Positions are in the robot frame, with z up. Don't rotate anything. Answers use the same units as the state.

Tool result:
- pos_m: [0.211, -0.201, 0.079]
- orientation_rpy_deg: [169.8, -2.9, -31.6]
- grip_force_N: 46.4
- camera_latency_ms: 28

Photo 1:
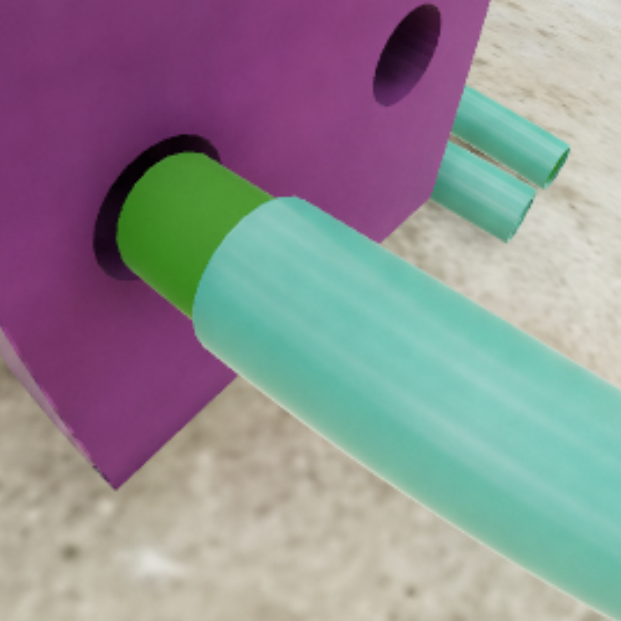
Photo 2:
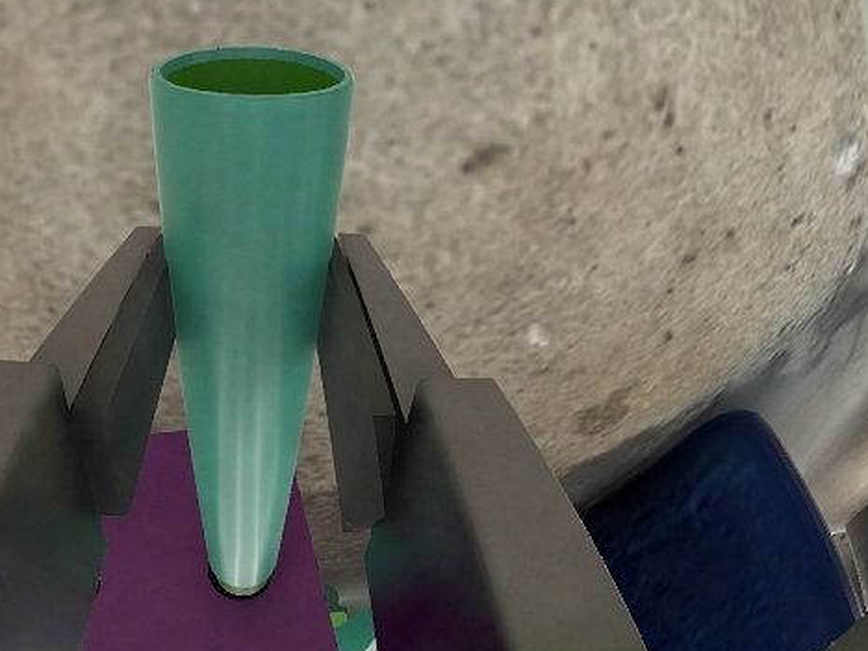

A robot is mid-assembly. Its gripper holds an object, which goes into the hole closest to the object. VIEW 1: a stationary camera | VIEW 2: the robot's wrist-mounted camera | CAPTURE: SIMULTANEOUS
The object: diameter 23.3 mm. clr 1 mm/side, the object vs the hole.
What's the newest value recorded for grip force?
46.4 N
